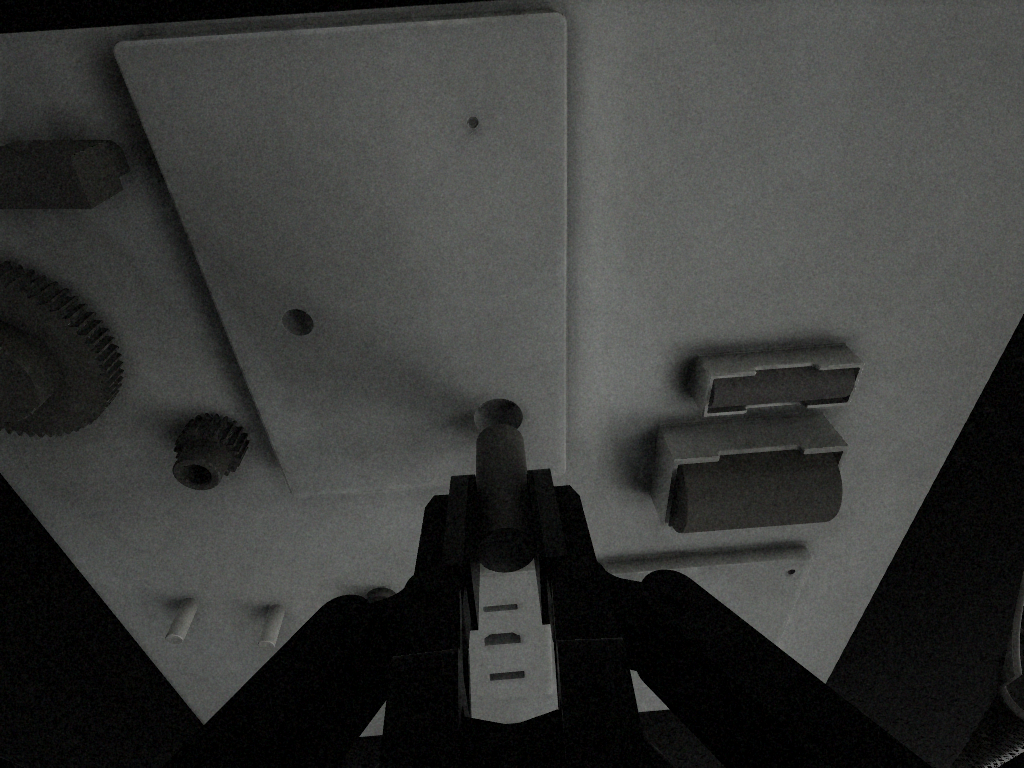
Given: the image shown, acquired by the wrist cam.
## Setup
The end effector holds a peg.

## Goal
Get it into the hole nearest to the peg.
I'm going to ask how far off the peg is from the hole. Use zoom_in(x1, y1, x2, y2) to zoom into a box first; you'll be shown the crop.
zoom_in(400, 350, 650, 600)
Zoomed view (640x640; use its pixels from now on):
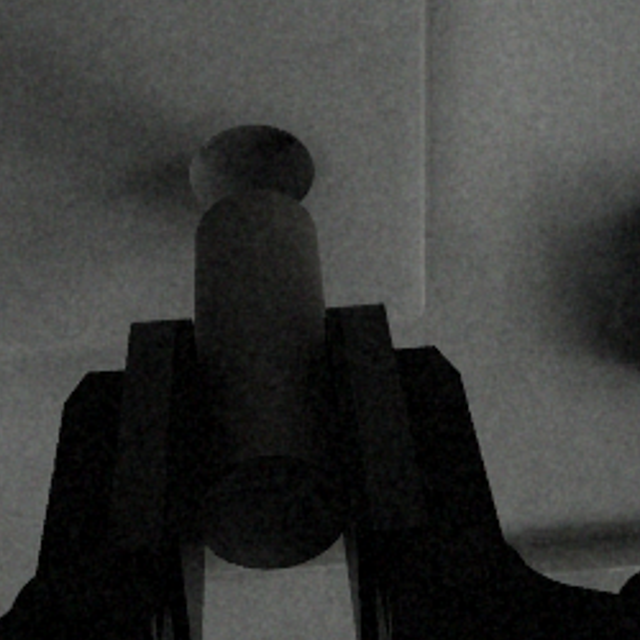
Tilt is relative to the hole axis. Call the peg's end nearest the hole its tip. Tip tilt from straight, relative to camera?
6° away from the camera.
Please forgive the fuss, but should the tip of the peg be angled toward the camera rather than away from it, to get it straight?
Yes
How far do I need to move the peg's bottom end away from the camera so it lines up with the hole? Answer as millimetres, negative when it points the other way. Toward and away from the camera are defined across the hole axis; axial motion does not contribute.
-2
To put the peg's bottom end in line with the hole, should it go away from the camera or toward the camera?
Toward
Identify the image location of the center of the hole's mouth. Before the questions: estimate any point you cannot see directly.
(252, 174)
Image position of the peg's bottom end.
(256, 238)
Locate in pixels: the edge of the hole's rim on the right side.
(313, 170)
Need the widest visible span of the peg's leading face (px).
122
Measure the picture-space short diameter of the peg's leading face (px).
99
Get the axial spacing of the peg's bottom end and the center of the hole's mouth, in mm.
11
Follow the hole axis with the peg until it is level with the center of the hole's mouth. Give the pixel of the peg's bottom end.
(253, 184)
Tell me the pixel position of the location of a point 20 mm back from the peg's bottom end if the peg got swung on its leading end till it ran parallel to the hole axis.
(263, 348)
